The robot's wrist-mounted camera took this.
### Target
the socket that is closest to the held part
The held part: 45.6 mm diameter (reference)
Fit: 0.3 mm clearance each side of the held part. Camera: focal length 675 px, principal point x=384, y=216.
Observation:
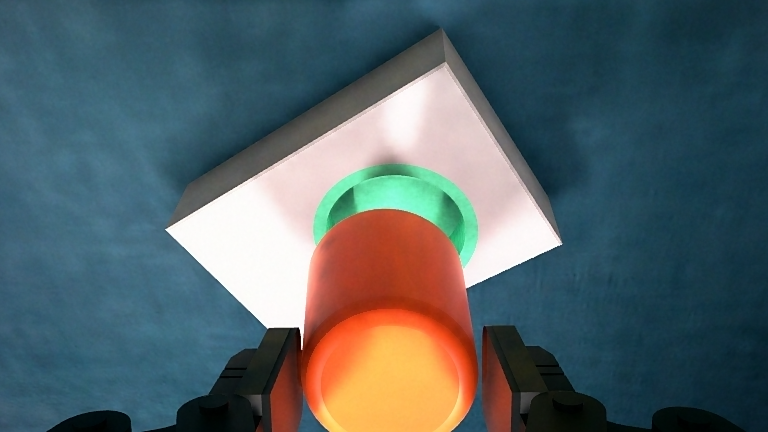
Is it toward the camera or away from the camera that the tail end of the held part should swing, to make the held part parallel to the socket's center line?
away
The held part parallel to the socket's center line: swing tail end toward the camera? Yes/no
no
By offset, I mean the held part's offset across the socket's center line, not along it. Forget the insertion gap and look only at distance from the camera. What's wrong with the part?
Too close to the camera.
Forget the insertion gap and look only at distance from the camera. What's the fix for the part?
Move it away from the camera.
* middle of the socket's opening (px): x=395, y=234
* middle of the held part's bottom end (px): x=385, y=281
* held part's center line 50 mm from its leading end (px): x=383, y=377
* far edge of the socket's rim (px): x=393, y=287
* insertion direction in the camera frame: [0.03, -0.57, 0.82]
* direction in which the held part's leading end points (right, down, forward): [0.01, -0.34, 0.94]
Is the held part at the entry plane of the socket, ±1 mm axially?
no
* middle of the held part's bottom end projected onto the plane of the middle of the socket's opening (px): x=387, y=225
